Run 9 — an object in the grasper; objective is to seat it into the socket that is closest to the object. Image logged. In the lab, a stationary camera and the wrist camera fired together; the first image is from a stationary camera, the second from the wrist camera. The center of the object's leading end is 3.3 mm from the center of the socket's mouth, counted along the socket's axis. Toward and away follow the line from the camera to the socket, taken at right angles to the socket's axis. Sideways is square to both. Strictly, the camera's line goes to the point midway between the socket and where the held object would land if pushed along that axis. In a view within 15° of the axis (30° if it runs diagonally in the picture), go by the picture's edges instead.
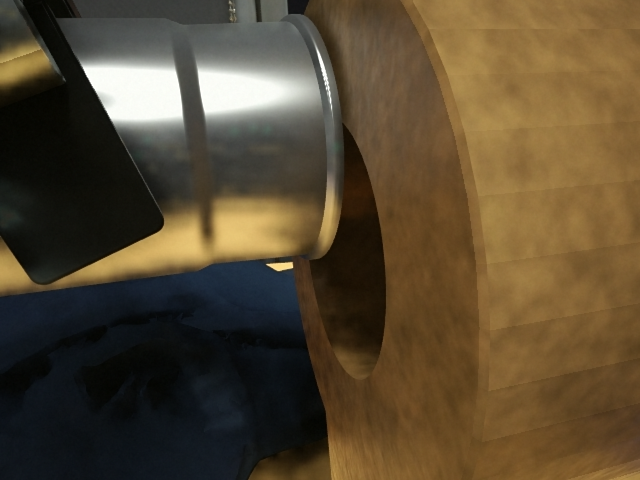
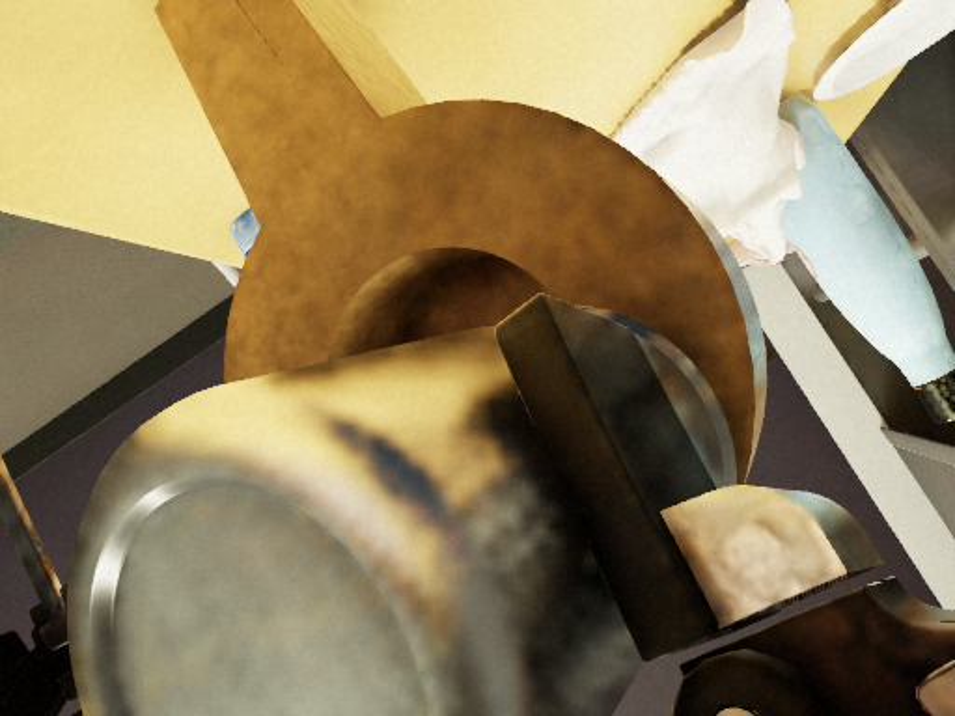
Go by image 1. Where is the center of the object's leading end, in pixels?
[299, 143]
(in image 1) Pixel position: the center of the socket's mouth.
[335, 248]
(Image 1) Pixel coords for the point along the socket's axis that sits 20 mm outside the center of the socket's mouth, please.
[247, 259]
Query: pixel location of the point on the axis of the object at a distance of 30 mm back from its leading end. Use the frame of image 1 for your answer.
[173, 152]
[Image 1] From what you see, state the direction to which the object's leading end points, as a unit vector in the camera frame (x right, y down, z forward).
[0.94, -0.13, 0.31]
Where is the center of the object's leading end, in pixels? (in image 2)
[571, 463]
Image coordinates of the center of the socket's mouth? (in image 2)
[449, 395]
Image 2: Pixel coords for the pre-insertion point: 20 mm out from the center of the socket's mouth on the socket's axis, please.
[400, 409]
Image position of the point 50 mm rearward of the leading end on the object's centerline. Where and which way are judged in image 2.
[433, 557]
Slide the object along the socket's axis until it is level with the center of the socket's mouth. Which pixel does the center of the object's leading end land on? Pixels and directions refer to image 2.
[576, 459]
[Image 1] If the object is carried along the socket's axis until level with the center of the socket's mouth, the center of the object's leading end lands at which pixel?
[312, 142]
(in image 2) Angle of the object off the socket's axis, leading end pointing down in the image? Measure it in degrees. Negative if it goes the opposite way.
0
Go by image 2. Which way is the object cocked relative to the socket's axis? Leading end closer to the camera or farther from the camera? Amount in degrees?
Closer, 4°
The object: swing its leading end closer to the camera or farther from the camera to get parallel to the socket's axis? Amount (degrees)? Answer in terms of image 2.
Farther, 4°
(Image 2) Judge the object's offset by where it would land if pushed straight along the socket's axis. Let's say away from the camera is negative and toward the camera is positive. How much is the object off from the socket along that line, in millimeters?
+19 mm
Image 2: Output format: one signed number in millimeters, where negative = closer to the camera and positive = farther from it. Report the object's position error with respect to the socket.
-19
